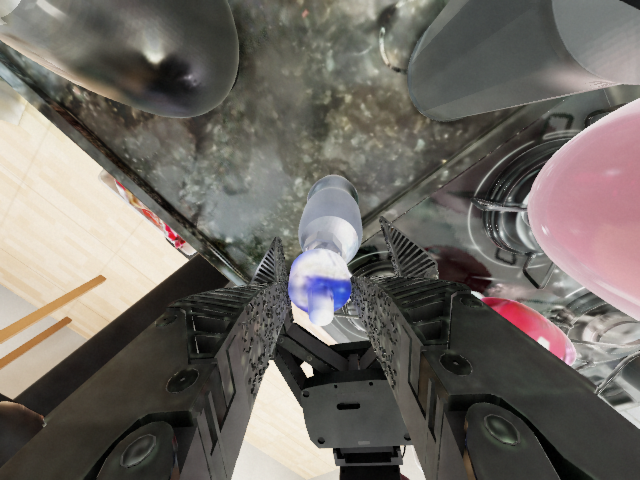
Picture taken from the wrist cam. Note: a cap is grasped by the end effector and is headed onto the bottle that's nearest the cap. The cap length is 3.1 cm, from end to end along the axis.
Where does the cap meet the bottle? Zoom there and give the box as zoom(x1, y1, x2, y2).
zoom(240, 210, 360, 330)
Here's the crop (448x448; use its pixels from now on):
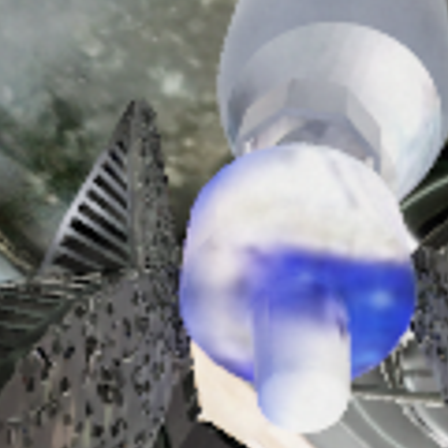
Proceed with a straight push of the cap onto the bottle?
No. Tilt the cap's back end 6° left, pivoting on its leading end. Then guide it straight on.
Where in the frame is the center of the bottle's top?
(306, 176)
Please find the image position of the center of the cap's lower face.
(295, 236)
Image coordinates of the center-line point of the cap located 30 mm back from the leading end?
(302, 394)
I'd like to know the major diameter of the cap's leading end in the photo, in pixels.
215 px
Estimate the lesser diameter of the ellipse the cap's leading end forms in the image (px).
179 px
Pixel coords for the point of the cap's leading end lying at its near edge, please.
(309, 141)
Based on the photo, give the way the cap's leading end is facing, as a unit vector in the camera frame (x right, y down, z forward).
[-0.03, -0.43, 0.90]
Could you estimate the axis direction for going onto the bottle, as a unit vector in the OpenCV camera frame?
[0.07, -0.40, 0.91]
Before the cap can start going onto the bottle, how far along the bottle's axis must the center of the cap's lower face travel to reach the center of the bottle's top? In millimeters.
17.4 mm
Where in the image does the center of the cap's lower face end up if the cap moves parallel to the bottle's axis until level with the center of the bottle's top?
(303, 177)
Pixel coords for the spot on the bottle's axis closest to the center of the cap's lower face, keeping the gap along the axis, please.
(298, 234)
